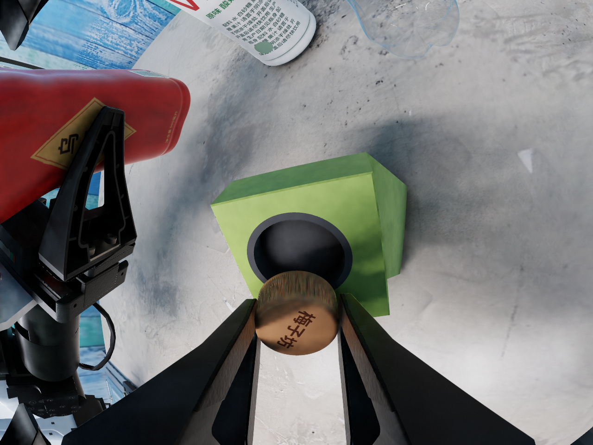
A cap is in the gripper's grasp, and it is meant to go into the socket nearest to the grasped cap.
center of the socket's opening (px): (298, 260)
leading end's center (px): (297, 302)
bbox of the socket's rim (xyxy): [254, 219, 344, 293]
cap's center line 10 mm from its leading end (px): (296, 320)
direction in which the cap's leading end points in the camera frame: [0.02, -0.39, 0.92]
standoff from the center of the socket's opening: 4 mm
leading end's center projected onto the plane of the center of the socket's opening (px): (298, 294)
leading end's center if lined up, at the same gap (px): (296, 267)

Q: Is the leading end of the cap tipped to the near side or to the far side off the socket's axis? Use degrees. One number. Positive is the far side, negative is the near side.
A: +8

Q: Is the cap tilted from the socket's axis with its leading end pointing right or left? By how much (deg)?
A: 6° left

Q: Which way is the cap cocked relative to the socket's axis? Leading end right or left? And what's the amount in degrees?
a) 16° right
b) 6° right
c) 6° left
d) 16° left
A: c

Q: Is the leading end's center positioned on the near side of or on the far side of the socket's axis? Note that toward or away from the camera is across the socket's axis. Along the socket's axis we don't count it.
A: far side

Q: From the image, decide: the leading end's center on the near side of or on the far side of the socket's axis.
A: far side
